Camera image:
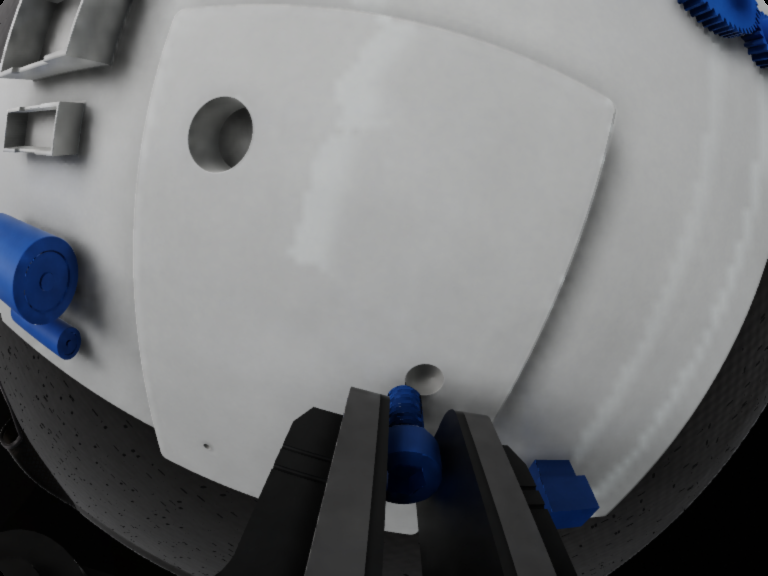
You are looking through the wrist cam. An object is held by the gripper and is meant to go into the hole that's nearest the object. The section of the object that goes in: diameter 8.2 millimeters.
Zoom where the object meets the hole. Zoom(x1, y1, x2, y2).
zoom(300, 310, 520, 530)
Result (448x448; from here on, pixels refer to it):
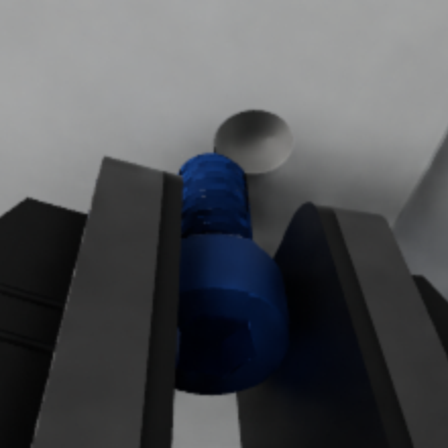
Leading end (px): (211, 182)
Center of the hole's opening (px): (253, 143)
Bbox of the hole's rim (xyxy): [215, 111, 292, 173]
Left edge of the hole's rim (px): (214, 144)
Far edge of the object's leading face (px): (212, 212)
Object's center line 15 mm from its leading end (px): (212, 255)
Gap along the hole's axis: 2 mm
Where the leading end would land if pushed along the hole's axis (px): (212, 171)

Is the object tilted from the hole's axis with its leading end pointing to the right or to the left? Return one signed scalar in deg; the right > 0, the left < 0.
-1.2

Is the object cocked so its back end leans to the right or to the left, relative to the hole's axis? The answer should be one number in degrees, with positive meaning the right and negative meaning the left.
1.2

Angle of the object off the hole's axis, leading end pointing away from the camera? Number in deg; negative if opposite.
9.7

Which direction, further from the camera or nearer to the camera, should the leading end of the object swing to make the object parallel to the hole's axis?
Nearer

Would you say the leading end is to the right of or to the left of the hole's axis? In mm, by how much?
Left, 5 mm

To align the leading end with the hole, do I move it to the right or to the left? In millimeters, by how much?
Right, 5 mm

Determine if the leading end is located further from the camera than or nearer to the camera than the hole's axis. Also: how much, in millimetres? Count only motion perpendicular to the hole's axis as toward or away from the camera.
Further, 4 mm
